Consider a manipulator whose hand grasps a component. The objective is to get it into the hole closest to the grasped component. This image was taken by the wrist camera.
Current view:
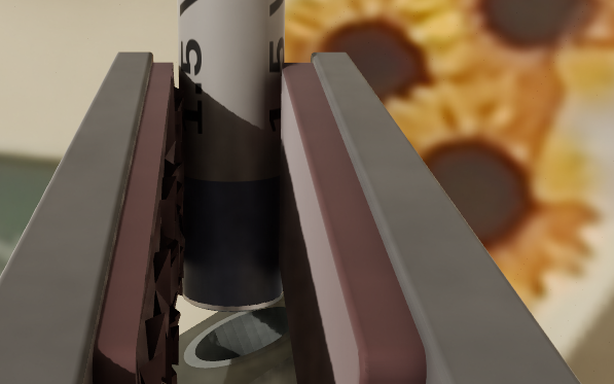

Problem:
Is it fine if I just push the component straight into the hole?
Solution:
No. Tilt the component's back end 21° left, pivoting on its leading end. Then slide it straight in.

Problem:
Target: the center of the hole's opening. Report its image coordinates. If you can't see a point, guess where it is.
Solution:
(245, 333)

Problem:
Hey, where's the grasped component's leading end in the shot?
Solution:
(232, 307)

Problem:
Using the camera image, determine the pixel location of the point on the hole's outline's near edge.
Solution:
(253, 351)

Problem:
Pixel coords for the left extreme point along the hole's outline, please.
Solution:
(195, 353)

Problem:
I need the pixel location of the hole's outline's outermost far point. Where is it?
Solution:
(238, 316)

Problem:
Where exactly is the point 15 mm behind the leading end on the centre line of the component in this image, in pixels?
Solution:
(231, 163)

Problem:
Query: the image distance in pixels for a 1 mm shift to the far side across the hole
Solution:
3.4

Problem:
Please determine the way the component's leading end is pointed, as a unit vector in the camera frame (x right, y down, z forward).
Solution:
[0.01, 0.97, 0.24]

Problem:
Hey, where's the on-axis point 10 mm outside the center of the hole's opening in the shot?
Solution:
(210, 246)

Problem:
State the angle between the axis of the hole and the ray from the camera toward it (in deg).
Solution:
70

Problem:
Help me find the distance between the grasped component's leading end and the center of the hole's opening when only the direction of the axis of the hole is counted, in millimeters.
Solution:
3

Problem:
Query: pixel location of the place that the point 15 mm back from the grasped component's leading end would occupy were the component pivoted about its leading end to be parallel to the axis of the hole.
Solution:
(178, 173)

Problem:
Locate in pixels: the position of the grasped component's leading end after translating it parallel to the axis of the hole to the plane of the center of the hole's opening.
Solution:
(243, 335)

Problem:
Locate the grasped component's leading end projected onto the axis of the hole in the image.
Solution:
(234, 305)
